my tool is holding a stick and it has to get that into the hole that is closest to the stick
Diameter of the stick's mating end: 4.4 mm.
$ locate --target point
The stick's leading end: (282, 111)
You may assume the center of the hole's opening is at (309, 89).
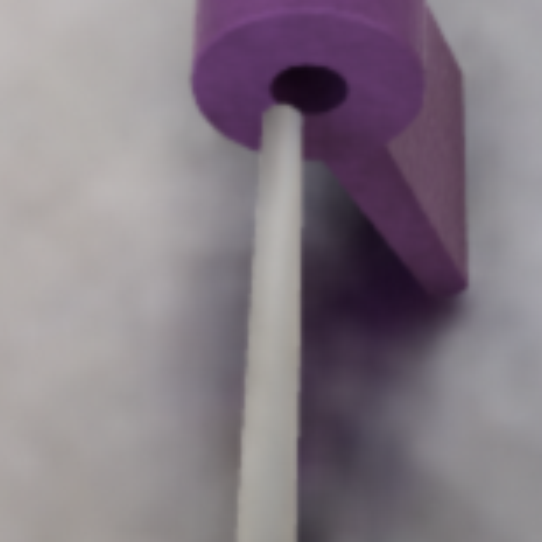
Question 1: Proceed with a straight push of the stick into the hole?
Not yet. Tilt the stick's rear end 5° toward the viewer, pivoting on its leading end. Move the stick 2.3 mm to the right and 1.8 mm toward the viewer. Then slide it straight in.

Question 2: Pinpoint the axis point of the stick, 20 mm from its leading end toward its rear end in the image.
(275, 304)

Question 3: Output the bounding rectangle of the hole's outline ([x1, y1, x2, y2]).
[270, 64, 348, 113]

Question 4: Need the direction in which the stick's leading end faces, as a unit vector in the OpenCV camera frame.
[-0.02, -0.86, 0.51]

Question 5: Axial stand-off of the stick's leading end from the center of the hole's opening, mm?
1.1 mm

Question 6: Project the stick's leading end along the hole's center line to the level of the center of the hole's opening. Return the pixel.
(283, 101)

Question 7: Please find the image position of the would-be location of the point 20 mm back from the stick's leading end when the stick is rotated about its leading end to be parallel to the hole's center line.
(277, 293)

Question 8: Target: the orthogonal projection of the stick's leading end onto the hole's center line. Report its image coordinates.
(309, 99)

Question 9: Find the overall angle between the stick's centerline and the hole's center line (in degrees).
5
